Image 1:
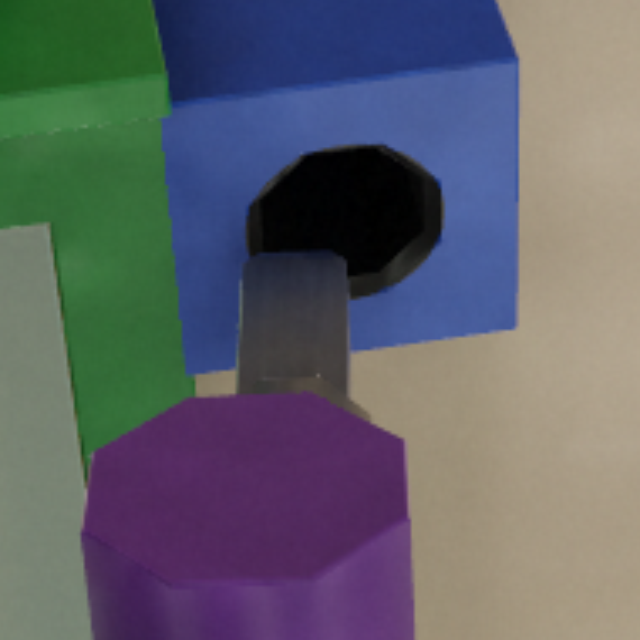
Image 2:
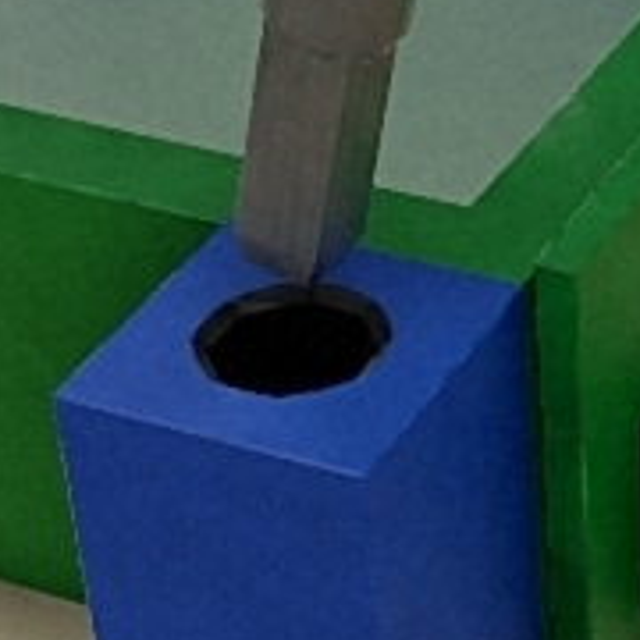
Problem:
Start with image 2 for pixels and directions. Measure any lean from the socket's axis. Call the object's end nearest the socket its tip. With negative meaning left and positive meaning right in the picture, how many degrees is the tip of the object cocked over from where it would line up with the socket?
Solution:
-13°
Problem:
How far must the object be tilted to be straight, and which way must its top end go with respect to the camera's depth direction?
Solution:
2 degrees, top end toward the camera
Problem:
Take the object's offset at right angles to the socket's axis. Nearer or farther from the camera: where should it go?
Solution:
nearer
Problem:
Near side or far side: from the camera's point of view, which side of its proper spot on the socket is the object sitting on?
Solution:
Far side
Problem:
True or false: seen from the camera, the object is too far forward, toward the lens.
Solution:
False
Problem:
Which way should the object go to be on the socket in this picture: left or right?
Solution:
left
